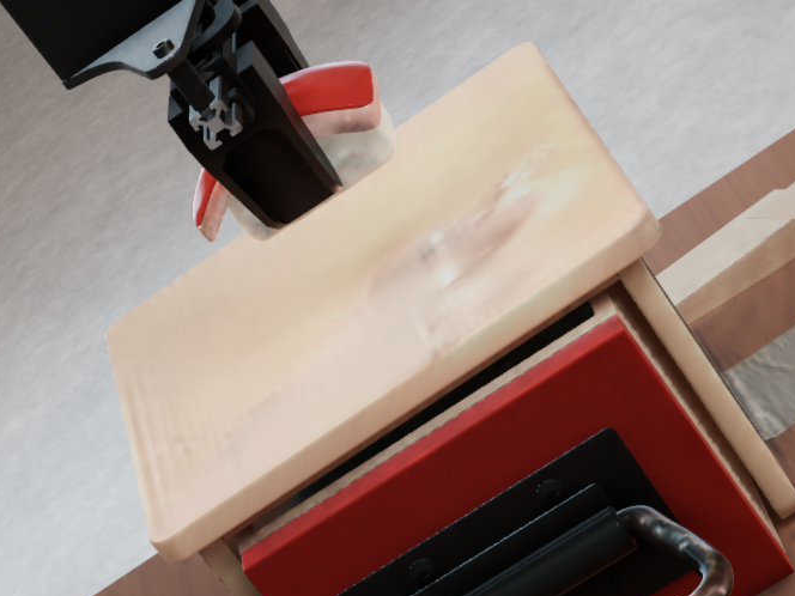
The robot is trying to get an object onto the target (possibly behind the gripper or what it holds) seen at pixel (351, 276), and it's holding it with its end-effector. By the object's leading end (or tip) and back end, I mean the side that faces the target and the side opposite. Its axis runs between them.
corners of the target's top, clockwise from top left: (100, 329), (529, 34), (652, 213), (150, 550)
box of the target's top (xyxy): [100, 34, 652, 550]
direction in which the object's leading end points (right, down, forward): [0.58, 0.71, 0.40]
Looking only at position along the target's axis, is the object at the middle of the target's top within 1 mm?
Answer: no
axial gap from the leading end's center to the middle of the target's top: 26.7 mm
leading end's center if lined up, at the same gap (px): (298, 203)
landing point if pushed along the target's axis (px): (378, 258)
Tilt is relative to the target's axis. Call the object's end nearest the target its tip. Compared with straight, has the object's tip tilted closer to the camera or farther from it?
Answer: Closer to the camera.
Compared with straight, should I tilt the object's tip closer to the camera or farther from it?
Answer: Farther from the camera.
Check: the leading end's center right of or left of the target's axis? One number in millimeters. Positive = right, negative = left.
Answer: 9.0
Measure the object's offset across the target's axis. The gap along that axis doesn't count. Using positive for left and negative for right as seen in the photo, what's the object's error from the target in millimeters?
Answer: -9.0 mm
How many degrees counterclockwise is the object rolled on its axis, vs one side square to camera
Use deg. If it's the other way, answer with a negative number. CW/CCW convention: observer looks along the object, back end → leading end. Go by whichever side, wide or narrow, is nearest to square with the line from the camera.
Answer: -12
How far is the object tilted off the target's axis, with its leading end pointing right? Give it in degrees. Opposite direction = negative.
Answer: 1
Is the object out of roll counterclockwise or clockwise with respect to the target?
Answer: clockwise
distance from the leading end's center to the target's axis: 9.1 mm
